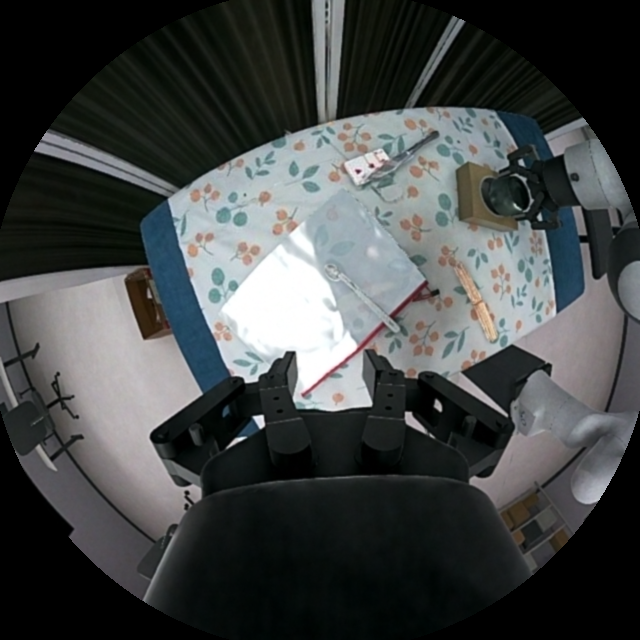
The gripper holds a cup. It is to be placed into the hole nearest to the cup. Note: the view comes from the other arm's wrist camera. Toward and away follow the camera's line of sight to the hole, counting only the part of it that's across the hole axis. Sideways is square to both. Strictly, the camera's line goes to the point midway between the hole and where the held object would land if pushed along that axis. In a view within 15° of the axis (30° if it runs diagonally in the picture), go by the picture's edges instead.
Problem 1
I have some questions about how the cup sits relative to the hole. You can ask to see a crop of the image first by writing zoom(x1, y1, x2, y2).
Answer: zoom(440, 150, 540, 250)
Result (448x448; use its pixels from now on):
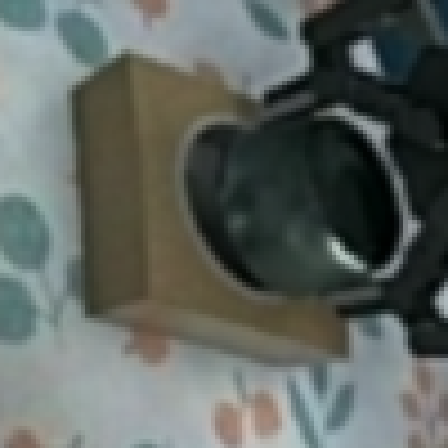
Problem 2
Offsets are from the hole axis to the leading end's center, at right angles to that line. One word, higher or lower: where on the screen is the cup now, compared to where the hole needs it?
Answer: lower
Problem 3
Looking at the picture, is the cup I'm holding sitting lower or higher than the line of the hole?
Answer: lower
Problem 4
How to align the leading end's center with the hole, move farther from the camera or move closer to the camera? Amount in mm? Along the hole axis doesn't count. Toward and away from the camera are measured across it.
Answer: Unclear from this view: probably between 8.0 mm closer and 6.0 mm farther. A closer look or another angle would help.
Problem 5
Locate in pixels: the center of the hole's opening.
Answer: (250,206)
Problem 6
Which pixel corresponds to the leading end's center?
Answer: (279,213)
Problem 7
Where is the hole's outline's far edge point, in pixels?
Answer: (300,190)
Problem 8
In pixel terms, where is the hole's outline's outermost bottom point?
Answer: (284,290)
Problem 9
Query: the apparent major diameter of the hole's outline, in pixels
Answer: 182
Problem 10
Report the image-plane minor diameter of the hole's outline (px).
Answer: 110
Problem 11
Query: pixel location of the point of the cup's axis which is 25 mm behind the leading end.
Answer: (317,202)
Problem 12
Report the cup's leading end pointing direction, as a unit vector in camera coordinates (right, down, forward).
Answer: [-0.01, -0.23, 0.97]
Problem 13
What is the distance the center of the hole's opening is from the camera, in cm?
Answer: 51.2 cm
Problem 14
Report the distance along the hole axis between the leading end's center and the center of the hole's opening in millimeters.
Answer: Hard to tell from this far: probably 0 to 19 mm. A closer look would help.
